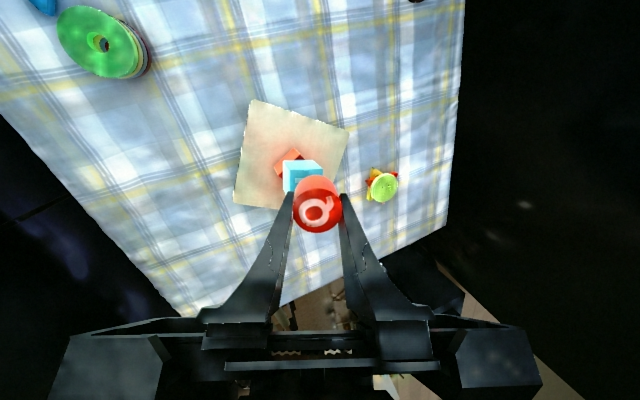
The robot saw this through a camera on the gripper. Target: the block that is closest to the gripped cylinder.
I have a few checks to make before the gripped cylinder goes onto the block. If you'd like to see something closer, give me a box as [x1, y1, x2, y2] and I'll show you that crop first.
[250, 140, 350, 240]
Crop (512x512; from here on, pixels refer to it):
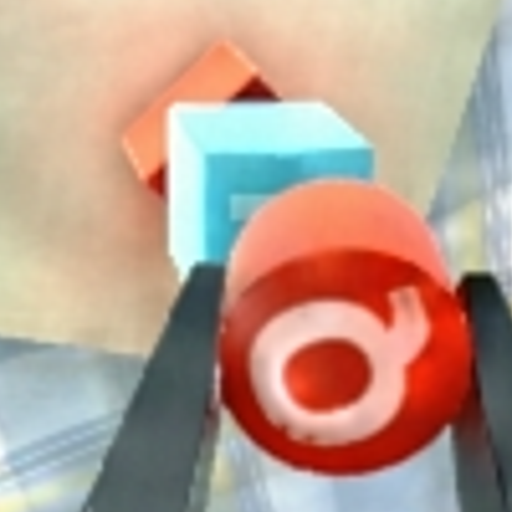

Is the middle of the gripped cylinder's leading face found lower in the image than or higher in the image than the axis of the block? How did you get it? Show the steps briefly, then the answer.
Leading end at (336, 281), block at (288, 235)
Gap along the axis ≈ 26.9 mm
Pushed straight on, it lands at (286, 218)
Its miss has a component of 17.5 px toward the top of the picture
Scale that way ≈ 5.69 px/mm
Offset = 17.5 / 5.69 = 3.1 mm
So: higher

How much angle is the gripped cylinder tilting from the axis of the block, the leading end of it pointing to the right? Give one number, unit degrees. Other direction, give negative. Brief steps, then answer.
Leading end at (336, 281)
20 mm back along its center line: (342, 339)
If it were straight, that would be at (383, 342)
The difference has a component of 39.7 px to the left
At about 7.6 px/mm, that's 39.7 / 7.6 = 5.2 mm
Its rear end leans asin(5.2 / 20) = 15° that way, so its leading end points to the right
So: 15

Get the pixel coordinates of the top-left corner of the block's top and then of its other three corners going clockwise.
(201, 151), (378, 146), (365, 310), (199, 322)

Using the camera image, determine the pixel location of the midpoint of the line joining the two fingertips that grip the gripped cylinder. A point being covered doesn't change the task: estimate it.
(328, 280)

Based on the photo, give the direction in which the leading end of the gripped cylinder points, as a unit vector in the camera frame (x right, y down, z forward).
[-0.06, -0.39, 0.92]

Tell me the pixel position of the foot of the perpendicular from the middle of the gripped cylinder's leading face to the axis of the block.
(337, 300)

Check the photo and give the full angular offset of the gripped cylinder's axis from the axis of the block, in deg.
15°
